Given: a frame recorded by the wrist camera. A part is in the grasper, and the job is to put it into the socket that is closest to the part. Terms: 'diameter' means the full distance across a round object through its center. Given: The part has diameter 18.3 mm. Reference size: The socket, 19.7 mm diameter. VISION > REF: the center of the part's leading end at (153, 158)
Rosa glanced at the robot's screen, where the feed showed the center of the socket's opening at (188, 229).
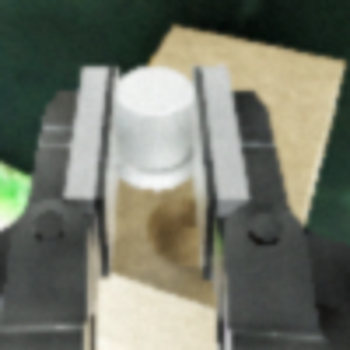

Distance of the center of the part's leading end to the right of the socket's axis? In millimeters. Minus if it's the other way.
-8.4
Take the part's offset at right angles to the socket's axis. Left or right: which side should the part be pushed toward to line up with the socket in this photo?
right
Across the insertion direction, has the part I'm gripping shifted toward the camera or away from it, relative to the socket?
It has shifted toward the camera.
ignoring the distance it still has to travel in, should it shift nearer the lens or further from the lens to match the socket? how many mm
further from the lens, 2.9 mm
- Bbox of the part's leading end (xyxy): [109, 128, 197, 191]
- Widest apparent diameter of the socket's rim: 86 px
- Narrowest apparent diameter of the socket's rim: 68 px
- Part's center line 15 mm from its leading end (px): (154, 104)
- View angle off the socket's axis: 38 degrees
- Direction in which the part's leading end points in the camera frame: [0.05, 0.79, 0.62]
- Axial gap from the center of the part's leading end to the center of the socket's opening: 26.6 mm
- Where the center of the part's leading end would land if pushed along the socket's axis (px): (152, 237)
